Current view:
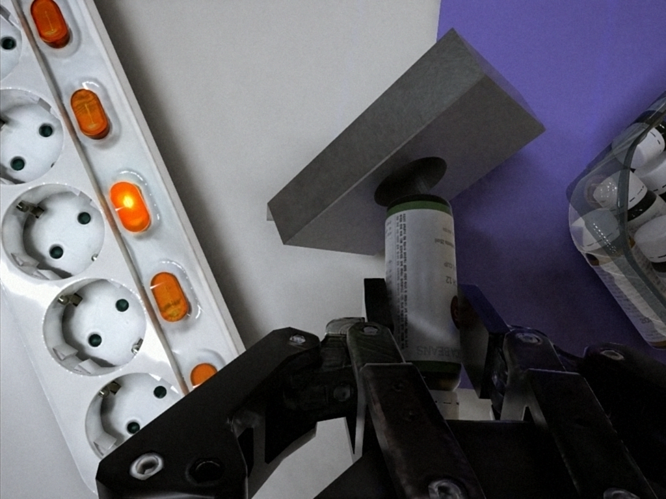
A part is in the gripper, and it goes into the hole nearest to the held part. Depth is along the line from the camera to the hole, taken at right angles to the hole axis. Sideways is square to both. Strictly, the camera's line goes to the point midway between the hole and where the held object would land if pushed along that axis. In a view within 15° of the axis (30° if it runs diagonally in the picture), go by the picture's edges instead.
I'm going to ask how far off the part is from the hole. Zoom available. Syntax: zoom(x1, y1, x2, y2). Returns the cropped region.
zoom(310, 110, 660, 460)
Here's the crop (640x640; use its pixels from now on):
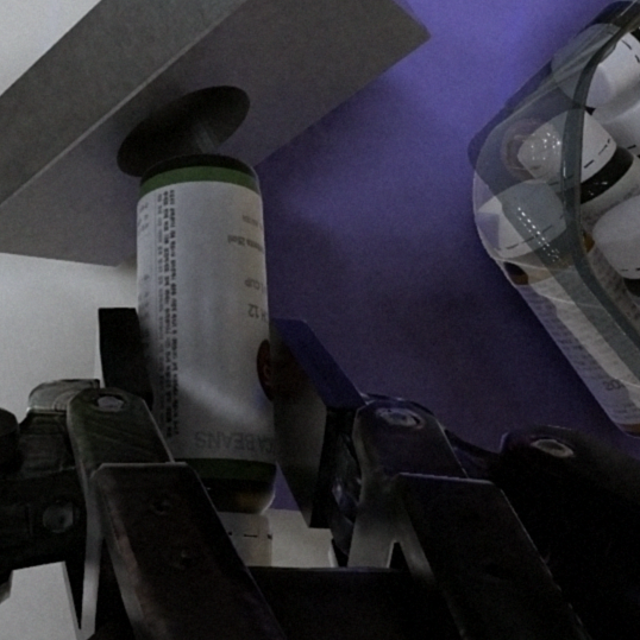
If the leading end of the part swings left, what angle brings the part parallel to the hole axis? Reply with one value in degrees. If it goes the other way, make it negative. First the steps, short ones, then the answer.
Leading end at (198, 174)
50 mm back along its center line: (205, 427)
If it were straight, that would be at (321, 403)
The difference has a component of 113.6 px left
At about 5.66 px/mm, that's 113.6 / 5.66 = 20.1 mm
Its rear end leans asin(20.1 / 50) = 24° that way, so its leading end points right
Final answer: 24
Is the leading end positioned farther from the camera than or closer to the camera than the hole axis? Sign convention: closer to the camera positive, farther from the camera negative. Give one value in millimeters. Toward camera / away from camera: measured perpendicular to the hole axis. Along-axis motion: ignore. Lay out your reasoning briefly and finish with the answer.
Leading end at (198, 174), hole at (183, 134)
Gap along the axis ≈ 6.7 mm
Pushed straight in, it lands at (183, 147)
Its miss has a component of 12.2 px farther from the camera
Scale that way ≈ 2.19 px/mm
Offset = 12.2 / 2.19 = 5.6 mm
Final answer: -5.6
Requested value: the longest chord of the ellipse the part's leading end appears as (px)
116 px
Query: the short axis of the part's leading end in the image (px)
48 px
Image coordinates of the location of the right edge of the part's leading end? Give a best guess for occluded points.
(256, 166)
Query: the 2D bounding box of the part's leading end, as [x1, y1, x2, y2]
[140, 148, 256, 197]
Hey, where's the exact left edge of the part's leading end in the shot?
(142, 181)
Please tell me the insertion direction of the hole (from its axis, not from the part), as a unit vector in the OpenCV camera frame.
[-0.37, -0.84, 0.39]
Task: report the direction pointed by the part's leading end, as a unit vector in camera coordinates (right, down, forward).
[0.03, -0.94, 0.34]
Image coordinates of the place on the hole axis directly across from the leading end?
(198, 161)
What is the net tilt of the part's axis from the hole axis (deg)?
24°
